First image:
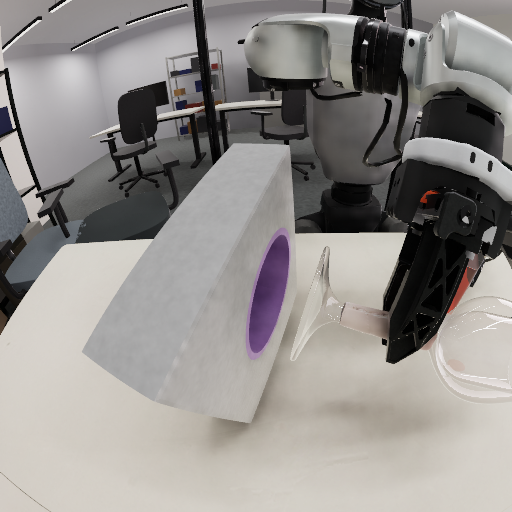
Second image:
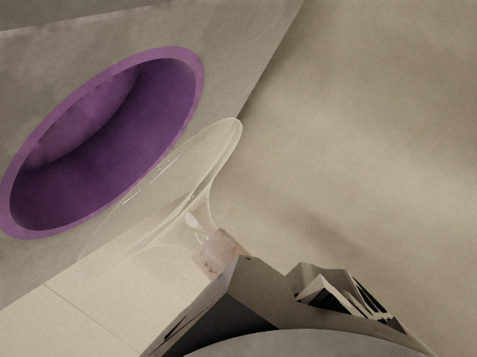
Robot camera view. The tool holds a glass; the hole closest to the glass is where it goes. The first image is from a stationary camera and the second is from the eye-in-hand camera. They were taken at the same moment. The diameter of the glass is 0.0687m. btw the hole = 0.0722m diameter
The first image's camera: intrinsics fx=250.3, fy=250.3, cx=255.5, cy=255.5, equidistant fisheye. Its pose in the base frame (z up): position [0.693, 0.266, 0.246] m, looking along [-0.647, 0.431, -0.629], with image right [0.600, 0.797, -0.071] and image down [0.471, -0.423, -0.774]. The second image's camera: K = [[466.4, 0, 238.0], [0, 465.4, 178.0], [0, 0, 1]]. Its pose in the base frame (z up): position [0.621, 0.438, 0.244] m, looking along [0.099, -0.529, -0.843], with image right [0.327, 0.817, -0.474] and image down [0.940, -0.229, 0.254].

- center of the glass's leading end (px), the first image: (309,303)
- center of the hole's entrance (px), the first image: (272,294)
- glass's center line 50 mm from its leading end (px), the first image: (390,326)
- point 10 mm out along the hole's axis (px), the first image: (288,298)
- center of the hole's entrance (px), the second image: (113,149)
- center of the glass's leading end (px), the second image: (161,198)
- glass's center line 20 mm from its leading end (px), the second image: (207,243)
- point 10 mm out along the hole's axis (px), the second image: (134,170)
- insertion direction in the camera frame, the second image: [-0.71, -0.68, 0.19]
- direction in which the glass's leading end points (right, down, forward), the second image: [-0.72, -0.69, 0.11]
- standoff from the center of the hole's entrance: 23 mm
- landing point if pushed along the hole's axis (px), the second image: (114,150)
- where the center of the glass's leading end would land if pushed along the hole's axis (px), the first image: (272,295)
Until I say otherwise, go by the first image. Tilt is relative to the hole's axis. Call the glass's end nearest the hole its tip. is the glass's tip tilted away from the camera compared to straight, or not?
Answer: no
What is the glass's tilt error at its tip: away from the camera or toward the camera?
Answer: The tip is off by 2° toward the camera.
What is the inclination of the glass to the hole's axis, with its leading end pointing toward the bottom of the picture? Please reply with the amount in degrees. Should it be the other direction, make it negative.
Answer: -4
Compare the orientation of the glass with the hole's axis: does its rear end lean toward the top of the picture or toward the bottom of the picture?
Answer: down
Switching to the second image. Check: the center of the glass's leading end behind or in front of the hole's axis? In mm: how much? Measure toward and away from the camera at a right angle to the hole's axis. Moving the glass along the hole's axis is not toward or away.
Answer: 0 mm
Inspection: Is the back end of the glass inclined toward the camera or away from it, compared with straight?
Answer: The back end is inclined 5° away from the camera.
